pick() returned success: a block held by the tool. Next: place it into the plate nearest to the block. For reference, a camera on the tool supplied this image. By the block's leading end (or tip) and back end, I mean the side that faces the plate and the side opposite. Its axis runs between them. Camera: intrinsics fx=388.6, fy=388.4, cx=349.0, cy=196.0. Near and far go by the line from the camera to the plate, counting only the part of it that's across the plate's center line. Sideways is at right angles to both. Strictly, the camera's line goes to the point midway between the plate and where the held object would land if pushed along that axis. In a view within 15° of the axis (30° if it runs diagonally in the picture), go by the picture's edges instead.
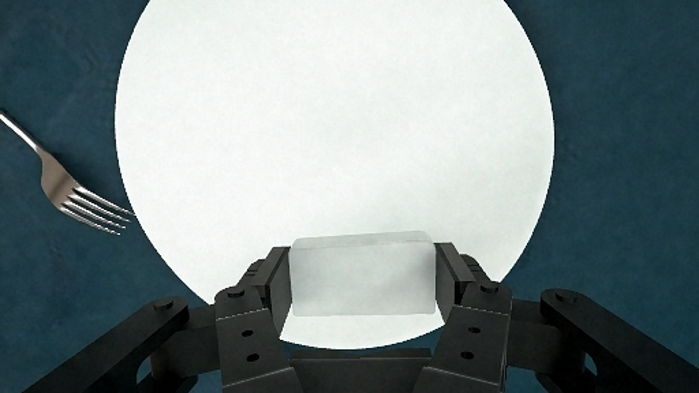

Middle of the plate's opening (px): (317, 173)
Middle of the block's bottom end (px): (362, 266)
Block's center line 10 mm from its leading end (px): (362, 277)
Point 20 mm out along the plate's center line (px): (306, 186)
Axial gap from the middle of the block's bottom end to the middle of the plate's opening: 33 mm
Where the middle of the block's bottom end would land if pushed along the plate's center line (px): (370, 232)
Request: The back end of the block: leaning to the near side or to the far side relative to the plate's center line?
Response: Near side
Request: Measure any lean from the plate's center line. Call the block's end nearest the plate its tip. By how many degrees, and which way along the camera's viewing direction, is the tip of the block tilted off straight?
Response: 8° away from the camera
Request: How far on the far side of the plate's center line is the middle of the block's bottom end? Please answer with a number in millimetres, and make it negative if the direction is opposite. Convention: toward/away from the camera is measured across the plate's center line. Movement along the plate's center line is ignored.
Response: +17
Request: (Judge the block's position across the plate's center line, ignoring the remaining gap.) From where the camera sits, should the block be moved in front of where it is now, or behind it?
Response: in front
